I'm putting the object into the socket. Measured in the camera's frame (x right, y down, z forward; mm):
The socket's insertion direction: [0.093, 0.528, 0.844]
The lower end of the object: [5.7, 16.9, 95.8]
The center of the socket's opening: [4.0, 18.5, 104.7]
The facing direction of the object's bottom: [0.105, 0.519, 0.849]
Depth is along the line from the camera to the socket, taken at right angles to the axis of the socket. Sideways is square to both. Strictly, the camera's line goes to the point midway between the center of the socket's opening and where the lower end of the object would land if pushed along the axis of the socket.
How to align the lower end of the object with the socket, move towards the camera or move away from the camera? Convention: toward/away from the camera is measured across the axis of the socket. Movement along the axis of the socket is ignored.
Away
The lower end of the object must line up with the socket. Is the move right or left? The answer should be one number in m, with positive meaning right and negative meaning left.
-0.0022
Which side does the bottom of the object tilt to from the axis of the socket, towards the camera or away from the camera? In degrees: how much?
Away, 0.5°
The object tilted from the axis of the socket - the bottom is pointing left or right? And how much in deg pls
Right, 0.7°
